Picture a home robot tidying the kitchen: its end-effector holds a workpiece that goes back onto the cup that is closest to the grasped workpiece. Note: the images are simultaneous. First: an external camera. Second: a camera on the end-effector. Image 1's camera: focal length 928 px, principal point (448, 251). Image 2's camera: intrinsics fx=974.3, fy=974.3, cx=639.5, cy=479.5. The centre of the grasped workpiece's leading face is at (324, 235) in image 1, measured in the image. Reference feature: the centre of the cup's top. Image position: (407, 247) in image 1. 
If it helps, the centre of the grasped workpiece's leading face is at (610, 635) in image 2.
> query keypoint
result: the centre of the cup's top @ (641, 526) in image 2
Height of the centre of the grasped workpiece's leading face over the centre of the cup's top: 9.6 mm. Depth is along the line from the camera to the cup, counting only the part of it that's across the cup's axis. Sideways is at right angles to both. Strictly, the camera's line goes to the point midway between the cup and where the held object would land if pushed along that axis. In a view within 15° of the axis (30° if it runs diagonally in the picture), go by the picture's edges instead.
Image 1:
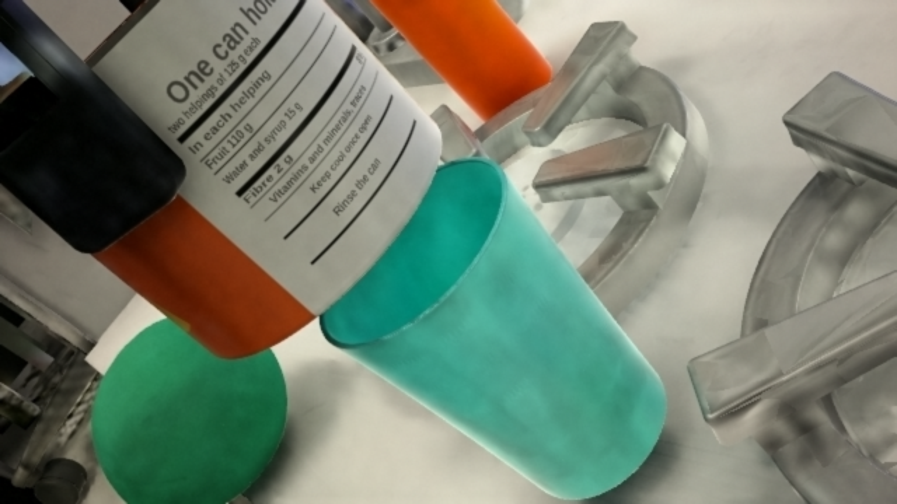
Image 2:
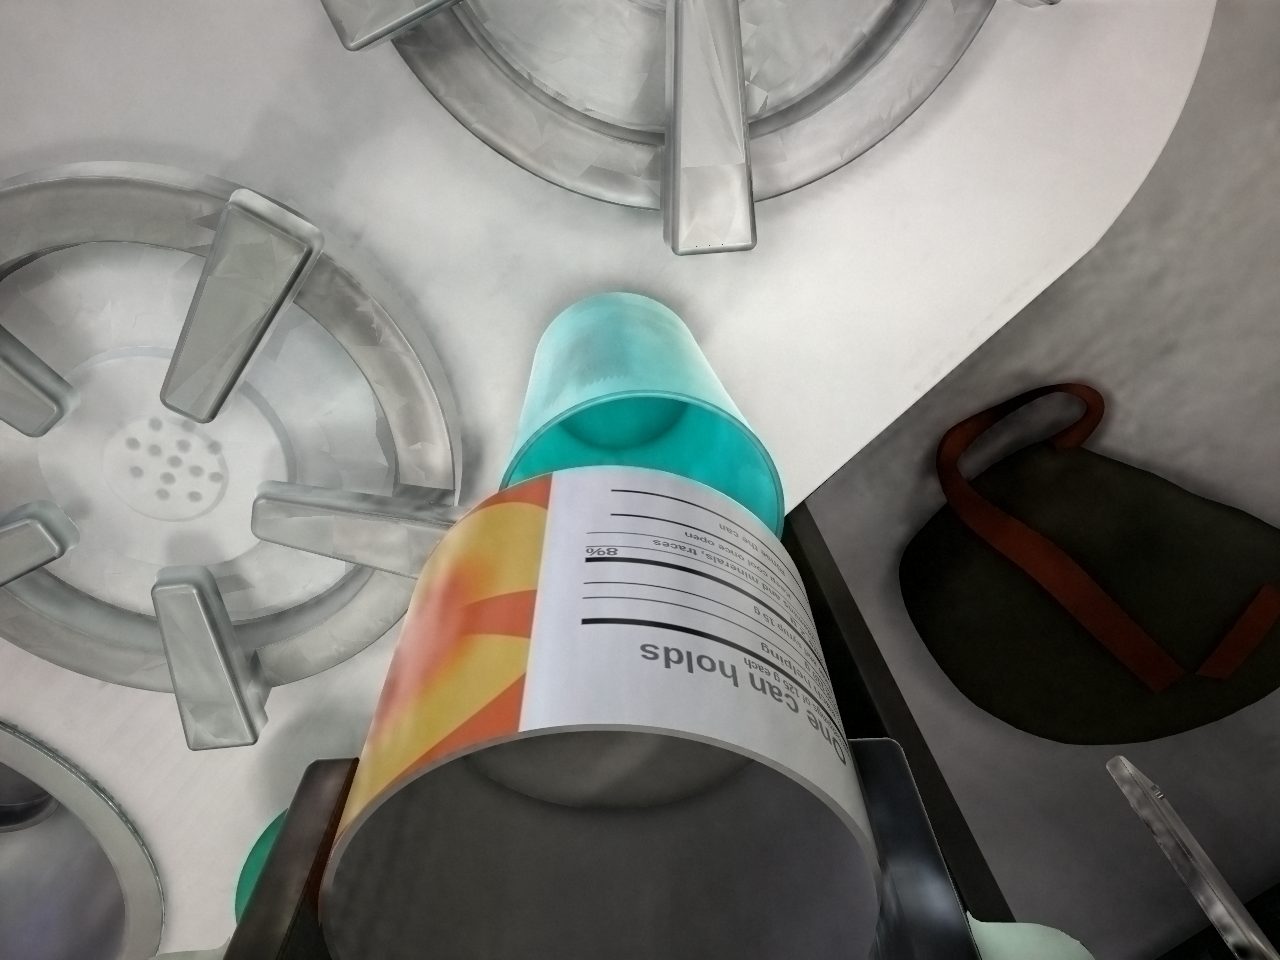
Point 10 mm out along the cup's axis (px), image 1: (374, 215)
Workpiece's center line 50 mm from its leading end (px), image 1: (136, 57)
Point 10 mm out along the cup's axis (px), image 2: (646, 559)
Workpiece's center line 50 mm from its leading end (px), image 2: (605, 897)
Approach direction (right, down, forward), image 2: [-0.08, -0.47, 0.88]
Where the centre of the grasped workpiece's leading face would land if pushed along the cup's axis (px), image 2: (607, 601)
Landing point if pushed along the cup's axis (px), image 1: (355, 264)
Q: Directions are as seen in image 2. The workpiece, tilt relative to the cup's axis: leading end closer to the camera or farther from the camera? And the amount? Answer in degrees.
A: Closer, 1 degree
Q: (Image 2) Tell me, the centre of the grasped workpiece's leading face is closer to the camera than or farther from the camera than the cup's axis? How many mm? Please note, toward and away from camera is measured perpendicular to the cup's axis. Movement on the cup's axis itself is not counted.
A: Farther, 14 mm
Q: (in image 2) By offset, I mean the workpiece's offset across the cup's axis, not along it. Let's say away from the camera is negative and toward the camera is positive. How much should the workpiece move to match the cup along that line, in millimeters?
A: +14 mm
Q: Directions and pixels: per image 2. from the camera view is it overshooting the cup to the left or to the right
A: to the left
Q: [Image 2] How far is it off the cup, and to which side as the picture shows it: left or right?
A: 7 mm to the left
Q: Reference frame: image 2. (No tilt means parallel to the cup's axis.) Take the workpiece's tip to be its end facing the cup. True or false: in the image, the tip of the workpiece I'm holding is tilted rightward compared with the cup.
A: True
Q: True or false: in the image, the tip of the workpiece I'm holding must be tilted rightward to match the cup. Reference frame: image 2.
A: False
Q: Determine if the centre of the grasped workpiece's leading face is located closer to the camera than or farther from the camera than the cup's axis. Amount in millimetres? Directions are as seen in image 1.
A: Farther, 12 mm
